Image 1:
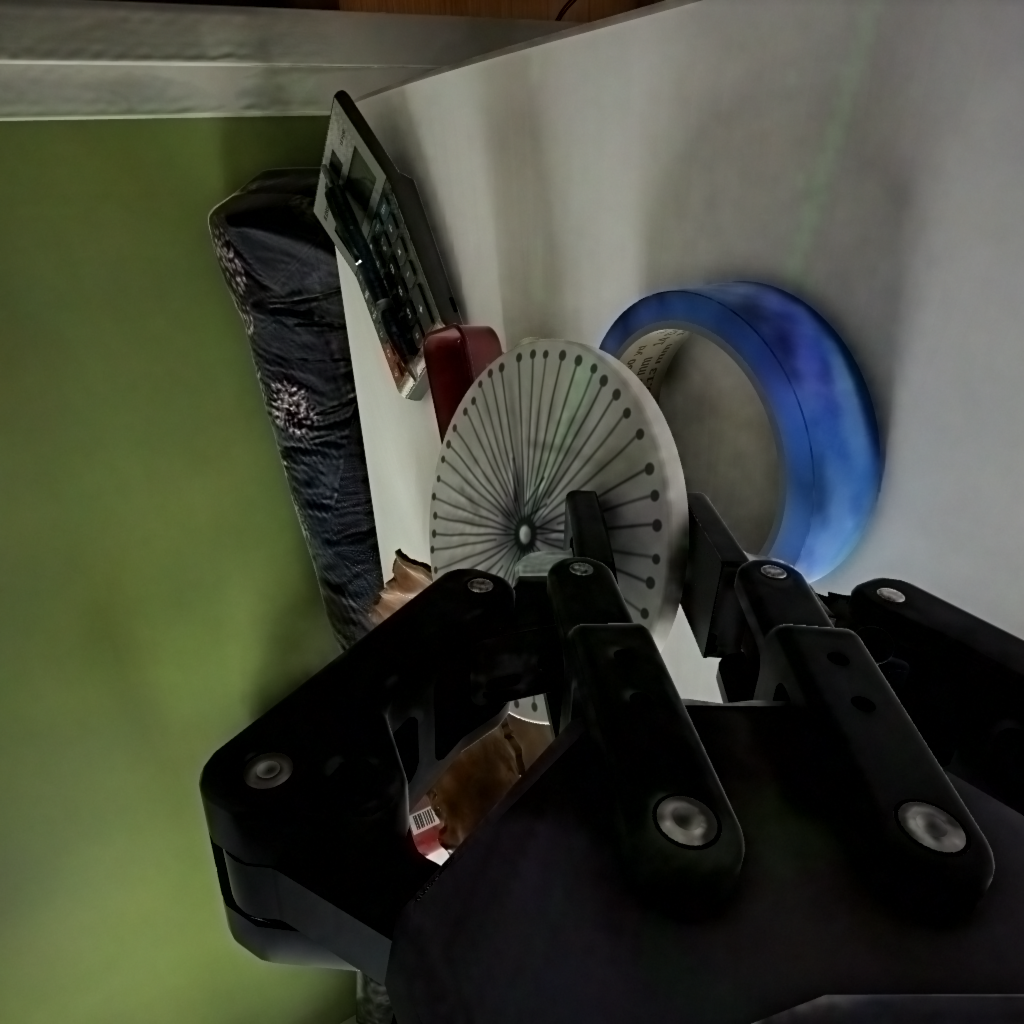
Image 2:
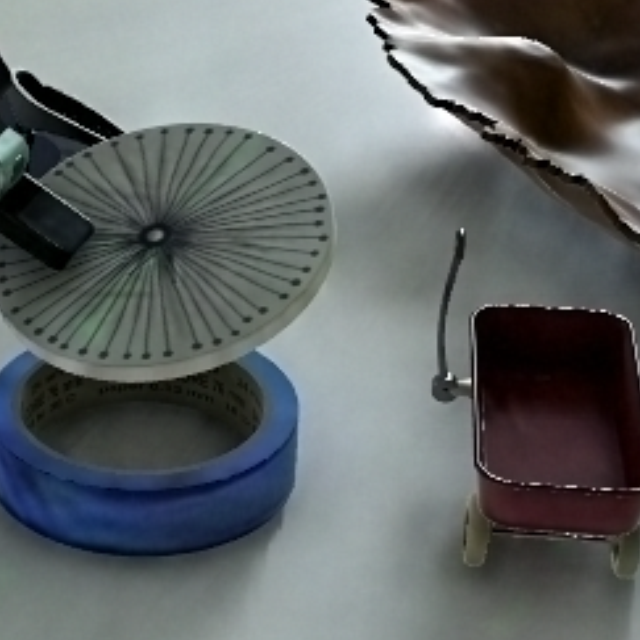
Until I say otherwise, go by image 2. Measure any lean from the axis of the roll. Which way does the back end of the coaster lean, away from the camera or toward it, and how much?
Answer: Toward the camera, 16 degrees.
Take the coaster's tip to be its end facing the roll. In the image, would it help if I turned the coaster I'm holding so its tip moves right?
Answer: No
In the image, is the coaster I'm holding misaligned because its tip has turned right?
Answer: Yes
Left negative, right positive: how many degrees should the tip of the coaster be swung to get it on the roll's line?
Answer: -11°
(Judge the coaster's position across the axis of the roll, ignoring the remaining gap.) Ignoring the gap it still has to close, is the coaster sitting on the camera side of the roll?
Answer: No
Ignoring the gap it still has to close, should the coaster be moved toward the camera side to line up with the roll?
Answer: Yes
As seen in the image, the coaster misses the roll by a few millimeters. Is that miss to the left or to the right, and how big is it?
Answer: To the right, 6.5 mm
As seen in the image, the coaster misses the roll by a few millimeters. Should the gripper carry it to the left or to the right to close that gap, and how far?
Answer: To the left, 6.5 mm
